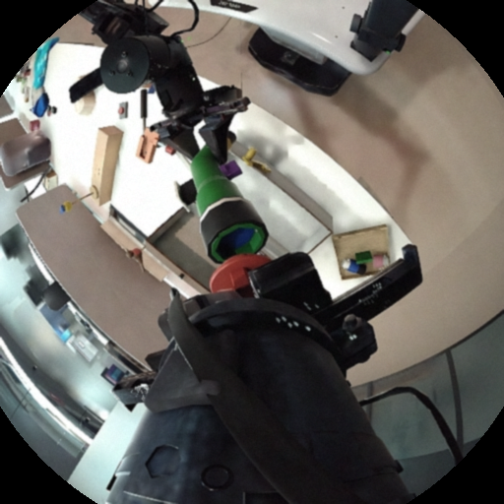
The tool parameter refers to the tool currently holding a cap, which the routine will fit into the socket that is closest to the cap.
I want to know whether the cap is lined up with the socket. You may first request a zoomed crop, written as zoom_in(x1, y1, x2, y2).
zoom_in(170, 200, 290, 320)
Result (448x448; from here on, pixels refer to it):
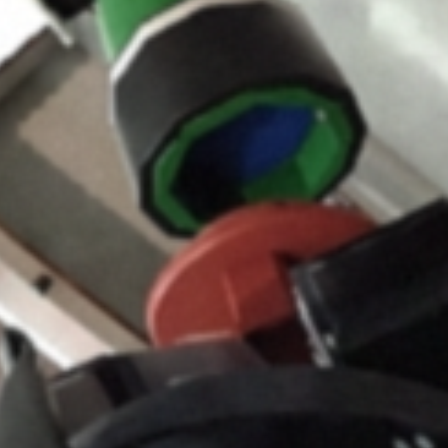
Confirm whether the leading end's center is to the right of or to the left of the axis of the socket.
Left
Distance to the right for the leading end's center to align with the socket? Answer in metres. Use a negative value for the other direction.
0.0073
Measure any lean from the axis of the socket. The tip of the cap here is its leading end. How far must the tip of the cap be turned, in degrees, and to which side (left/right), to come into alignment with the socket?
2.6 degrees, left
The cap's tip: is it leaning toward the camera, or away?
away
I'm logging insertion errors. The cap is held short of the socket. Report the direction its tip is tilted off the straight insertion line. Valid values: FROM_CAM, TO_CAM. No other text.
FROM_CAM
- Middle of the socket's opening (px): [255, 168]
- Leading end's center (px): [263, 260]
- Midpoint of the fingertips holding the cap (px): [298, 339]
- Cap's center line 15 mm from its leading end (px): [281, 310]
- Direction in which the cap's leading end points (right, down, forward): [-0.30, -0.68, 0.67]
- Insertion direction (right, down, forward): [-0.37, -0.75, 0.56]
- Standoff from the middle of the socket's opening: 0.0251 m
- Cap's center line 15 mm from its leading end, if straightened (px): [285, 313]
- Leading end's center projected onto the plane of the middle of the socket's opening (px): [229, 180]
